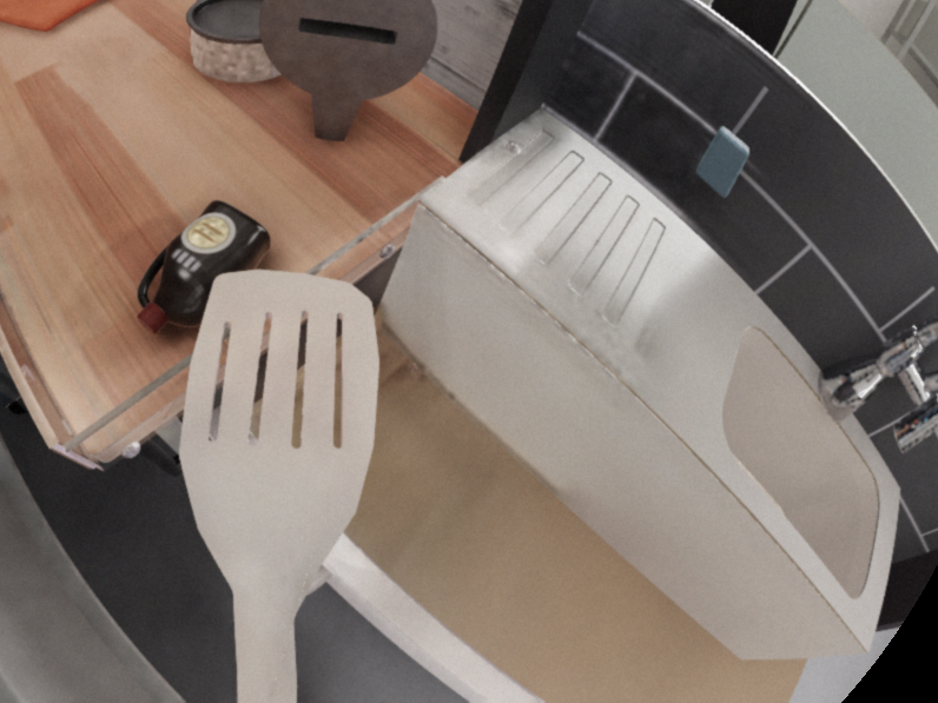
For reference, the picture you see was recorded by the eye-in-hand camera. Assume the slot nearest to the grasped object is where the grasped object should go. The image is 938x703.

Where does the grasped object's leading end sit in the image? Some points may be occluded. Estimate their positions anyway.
(294, 275)
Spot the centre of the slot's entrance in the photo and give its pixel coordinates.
(347, 31)
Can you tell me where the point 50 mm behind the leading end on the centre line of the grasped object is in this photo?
(279, 501)
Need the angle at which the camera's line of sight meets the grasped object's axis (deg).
47°
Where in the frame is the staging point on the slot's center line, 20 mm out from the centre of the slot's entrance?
(346, 55)
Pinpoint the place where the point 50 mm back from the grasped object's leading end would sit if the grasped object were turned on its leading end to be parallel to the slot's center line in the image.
(271, 509)
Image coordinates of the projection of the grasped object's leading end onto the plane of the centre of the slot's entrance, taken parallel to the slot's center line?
(325, 29)
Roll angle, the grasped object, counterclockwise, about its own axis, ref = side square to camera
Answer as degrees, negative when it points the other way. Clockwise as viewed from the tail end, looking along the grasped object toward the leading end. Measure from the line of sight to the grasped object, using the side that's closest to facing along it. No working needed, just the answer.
-2
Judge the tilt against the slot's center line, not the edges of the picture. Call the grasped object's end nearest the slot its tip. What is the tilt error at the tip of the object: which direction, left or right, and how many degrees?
Left, 2°
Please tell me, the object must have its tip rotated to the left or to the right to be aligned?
To the right.
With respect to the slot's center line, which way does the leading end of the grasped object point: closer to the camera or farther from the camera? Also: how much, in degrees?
Farther, 11°
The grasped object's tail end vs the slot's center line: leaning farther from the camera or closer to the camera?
Closer
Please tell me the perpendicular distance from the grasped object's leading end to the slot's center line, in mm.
8.7 mm
